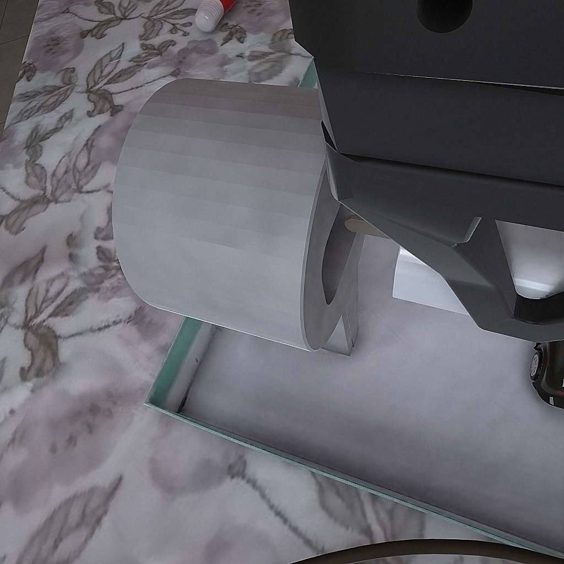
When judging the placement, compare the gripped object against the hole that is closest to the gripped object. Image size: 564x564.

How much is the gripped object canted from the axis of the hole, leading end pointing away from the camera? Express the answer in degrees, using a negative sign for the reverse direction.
-1
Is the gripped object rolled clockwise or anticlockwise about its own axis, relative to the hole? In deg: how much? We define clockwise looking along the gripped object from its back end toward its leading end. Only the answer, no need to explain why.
Anticlockwise, 2°
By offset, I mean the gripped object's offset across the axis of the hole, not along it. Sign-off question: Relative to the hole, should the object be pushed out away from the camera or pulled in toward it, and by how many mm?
Out away from the camera, 13.7 mm
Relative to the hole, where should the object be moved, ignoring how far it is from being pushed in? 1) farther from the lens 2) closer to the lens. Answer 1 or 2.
1
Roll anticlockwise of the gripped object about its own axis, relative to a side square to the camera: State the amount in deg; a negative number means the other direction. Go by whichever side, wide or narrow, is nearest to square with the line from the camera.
-36
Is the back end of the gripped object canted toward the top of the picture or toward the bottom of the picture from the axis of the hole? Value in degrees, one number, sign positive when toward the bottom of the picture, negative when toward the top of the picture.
1
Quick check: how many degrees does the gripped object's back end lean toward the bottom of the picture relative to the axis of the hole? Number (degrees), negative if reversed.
1
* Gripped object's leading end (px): (351,203)
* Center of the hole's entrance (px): (346,229)
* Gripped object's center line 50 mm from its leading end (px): (552,239)
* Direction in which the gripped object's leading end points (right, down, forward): [-0.93, -0.23, 0.30]
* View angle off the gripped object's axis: 79°
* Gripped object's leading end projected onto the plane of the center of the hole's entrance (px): (341,201)
